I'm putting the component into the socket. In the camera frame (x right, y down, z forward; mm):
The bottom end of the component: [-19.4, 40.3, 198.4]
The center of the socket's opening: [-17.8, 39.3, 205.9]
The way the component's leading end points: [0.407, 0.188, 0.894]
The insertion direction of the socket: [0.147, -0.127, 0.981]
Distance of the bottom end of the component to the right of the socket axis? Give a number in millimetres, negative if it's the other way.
-0.4
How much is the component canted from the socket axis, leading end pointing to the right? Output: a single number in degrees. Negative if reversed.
16
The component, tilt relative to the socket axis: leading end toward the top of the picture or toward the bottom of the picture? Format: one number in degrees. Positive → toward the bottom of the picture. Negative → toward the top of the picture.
18
